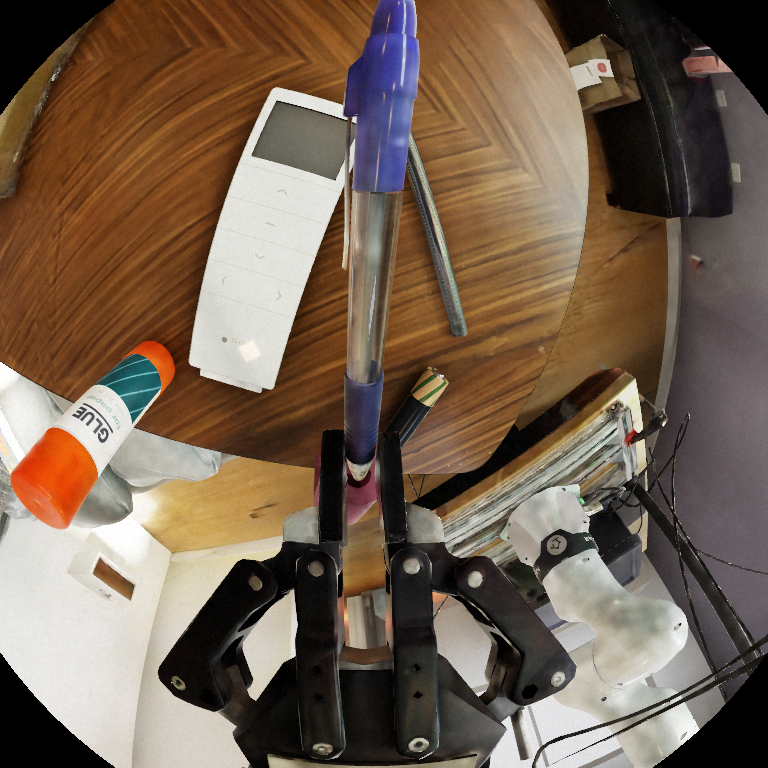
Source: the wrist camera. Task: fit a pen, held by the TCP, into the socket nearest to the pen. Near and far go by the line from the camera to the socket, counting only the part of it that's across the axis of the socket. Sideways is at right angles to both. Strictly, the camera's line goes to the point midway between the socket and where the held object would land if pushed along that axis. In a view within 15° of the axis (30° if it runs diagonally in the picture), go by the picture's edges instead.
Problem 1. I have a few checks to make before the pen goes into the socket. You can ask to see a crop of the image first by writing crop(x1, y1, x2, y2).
crop(310, 400, 430, 520)
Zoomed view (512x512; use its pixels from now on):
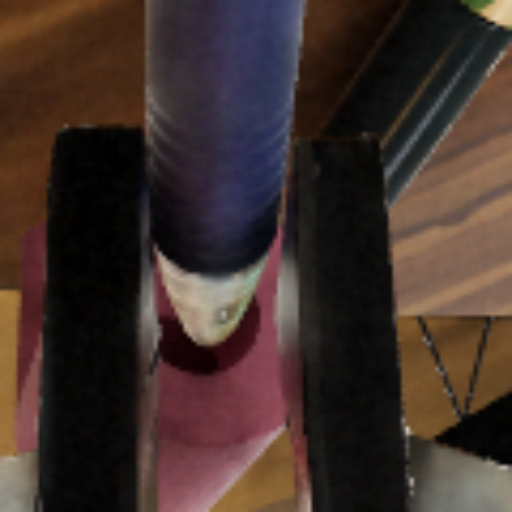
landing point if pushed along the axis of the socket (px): [199, 344]
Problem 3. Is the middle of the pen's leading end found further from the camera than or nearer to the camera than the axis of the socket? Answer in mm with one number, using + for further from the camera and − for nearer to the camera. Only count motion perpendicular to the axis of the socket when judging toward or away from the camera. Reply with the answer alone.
-3.0
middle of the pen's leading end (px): [209, 329]
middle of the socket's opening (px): [199, 312]
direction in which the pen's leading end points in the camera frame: [-0.08, 0.71, 0.70]
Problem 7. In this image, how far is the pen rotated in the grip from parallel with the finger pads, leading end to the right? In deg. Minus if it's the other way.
-2
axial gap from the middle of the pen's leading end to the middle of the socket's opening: 4.0 mm
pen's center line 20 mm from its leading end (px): [214, 212]
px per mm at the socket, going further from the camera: 9.0
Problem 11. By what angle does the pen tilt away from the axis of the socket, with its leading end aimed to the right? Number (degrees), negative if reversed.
+14
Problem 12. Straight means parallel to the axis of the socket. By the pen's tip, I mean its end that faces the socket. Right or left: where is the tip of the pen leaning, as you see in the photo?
right
